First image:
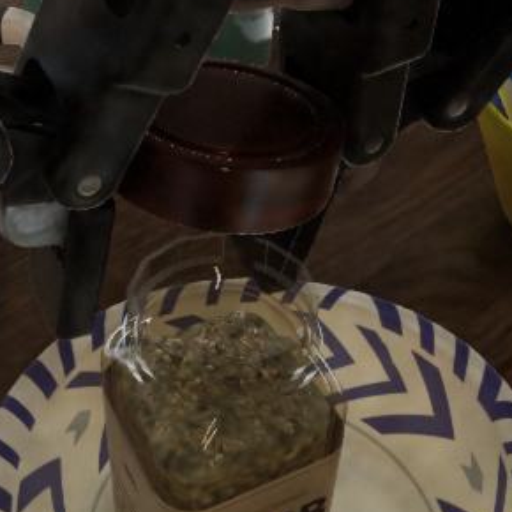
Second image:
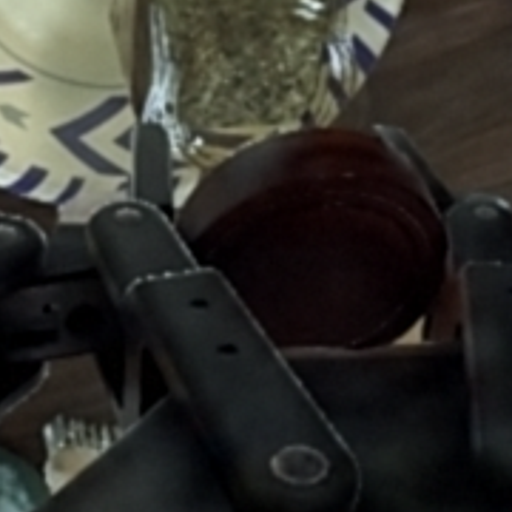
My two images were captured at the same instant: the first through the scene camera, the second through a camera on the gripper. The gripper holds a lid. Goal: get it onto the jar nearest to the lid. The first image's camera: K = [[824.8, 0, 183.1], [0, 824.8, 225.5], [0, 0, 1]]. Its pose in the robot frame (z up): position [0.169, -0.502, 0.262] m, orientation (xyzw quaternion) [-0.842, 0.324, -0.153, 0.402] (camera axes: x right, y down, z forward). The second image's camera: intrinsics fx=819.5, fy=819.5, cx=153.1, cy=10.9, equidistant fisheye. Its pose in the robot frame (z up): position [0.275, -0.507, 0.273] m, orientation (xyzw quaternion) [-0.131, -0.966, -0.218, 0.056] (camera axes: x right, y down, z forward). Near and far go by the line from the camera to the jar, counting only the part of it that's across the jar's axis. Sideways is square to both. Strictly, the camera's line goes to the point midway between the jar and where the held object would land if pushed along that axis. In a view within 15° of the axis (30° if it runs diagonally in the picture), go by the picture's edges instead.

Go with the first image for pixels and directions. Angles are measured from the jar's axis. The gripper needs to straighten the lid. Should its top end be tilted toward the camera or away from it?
toward
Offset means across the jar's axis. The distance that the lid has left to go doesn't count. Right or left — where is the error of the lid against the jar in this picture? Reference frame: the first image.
Left
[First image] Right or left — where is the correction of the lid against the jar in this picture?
Right
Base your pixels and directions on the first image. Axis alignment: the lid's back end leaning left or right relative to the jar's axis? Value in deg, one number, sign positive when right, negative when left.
7
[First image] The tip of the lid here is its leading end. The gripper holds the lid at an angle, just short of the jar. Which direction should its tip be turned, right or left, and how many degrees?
Right, 7 degrees
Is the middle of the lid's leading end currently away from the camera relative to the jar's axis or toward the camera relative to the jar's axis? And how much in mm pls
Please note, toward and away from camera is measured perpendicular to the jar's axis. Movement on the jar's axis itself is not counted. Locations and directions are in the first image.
away, 7.3 mm
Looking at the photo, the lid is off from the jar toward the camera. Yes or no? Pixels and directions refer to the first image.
No
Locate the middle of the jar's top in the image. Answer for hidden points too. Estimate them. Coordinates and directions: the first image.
(222, 292)
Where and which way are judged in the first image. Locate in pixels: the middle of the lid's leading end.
(215, 167)
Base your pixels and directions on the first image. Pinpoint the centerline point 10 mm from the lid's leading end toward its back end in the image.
(223, 118)
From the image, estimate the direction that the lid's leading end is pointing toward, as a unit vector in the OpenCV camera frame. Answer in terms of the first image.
[-0.12, 0.82, 0.56]
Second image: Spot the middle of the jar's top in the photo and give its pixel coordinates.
(276, 119)
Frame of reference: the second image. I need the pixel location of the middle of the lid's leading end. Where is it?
(303, 235)
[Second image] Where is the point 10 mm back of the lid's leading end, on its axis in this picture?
(314, 276)
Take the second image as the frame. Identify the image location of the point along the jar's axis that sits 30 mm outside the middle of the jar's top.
(332, 219)
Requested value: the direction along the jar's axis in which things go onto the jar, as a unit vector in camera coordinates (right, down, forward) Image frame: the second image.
[-0.16, -0.41, 0.90]
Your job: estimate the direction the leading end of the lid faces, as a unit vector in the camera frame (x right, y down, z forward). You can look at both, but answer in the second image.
[-0.02, -0.42, 0.91]
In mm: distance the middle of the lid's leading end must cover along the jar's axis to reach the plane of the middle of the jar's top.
24.3 mm
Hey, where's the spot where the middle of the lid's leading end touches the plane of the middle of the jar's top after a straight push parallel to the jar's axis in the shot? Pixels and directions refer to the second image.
(263, 154)
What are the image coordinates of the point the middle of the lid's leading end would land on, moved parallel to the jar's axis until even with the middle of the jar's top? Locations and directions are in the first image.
(213, 267)
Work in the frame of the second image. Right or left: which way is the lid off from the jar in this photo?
It's off to the left.
